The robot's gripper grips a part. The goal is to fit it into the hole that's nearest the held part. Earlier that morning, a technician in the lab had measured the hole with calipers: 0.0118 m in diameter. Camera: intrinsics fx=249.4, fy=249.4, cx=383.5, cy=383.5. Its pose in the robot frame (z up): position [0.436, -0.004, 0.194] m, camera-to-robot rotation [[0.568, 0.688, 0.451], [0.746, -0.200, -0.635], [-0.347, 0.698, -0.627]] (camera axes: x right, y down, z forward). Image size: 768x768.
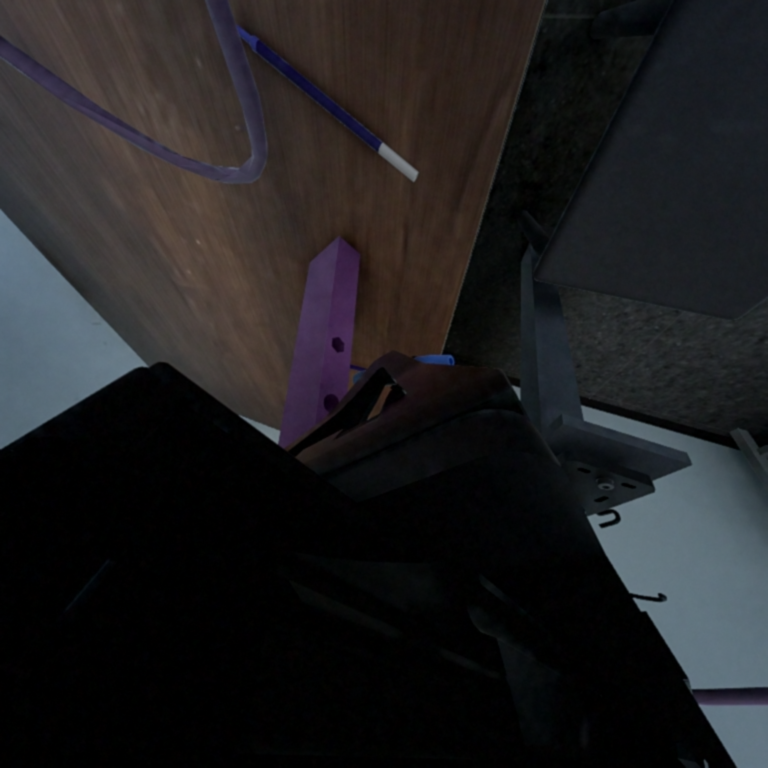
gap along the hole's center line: 30.4 mm

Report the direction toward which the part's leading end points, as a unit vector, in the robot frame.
[0.01, -0.99, -0.12]

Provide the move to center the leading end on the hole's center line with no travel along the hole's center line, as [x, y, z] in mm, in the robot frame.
[8.3, 0.0, 2.5]

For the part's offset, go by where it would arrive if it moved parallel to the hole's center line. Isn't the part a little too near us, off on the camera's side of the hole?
Yes

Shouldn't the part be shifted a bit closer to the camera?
No

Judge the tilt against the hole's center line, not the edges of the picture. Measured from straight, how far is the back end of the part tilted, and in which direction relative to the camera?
6°, toward the camera

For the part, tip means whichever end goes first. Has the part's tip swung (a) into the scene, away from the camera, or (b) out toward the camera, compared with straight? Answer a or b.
a

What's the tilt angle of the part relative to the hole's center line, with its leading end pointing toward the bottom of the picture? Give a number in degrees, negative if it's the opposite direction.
-3
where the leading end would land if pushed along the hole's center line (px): (324, 391)
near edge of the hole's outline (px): (323, 405)
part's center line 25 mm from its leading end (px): (393, 373)
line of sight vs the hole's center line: 38°
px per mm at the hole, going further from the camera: 1.3

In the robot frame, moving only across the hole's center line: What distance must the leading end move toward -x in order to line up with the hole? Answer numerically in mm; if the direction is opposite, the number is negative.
-8.3
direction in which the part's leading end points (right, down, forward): [-0.69, 0.12, 0.71]
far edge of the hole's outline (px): (339, 401)
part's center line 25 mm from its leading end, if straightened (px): (396, 369)
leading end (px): (359, 380)
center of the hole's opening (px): (331, 403)
